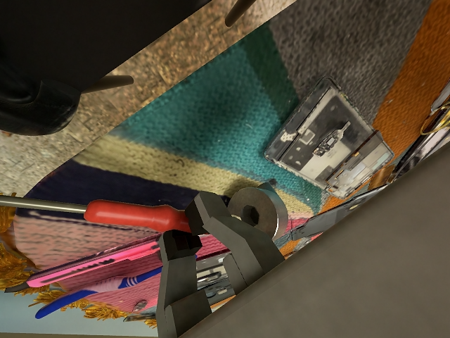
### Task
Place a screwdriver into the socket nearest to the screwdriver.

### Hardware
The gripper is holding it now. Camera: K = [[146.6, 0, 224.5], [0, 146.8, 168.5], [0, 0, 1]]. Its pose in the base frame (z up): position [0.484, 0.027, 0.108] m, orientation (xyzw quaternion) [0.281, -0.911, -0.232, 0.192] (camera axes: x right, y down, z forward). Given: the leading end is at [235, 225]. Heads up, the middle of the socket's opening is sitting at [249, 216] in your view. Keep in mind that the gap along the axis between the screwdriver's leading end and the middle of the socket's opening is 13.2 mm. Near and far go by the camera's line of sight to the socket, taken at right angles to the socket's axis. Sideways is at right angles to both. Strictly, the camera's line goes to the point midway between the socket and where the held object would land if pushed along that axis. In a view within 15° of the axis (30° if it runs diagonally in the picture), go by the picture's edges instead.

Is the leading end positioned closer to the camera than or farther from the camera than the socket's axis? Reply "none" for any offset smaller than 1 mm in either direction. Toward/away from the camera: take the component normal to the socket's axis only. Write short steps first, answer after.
Leading end at [235, 225], socket at [249, 216]
Gap along the axis ≈ 13.2 mm
Pushed straight in, it lands at [244, 223]
Its miss has a component of 6.5 px farther from the camera
Scale that way ≈ 1.01 px/mm
Offset = 6.5 / 1.01 = 6.4 mm
Answer: Farther
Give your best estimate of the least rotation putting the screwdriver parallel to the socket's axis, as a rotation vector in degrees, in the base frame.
[-1, -10, 2]
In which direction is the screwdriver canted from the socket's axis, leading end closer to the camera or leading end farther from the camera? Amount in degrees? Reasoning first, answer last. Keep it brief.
Leading end at [235, 225]
50 mm back along its center line: [180, 219]
If it were straight, that would be at [182, 236]
The difference has a component of 2.4 px farther from the camera
At about 1.13 px/mm, that's 2.4 / 1.13 = 2.1 mm
Its tail end leans asin(2.1 / 50) = 2° that way, so its leading end points closer to the camera
Answer: 2° closer
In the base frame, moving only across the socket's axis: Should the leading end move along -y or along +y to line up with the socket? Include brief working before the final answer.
Move down in the image ≈ -5.4 mm, along [-0.35, 0.47, 0.81]
Move farther from the camera ≈ -6.4 mm, along [0.19, 0.88, -0.44]
y: -5.4 × 0.47 + -6.4 × 0.88 = -8.2 mm
Answer: -y
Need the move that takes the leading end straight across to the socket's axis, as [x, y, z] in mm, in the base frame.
[0.7, -8.2, -1.5]
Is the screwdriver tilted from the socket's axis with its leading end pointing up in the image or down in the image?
Down
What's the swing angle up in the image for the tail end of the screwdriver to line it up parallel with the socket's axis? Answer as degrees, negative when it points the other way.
-10
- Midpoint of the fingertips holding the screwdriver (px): [187, 213]
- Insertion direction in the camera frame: [0.62, 0.18, 0.76]
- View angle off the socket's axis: 30°
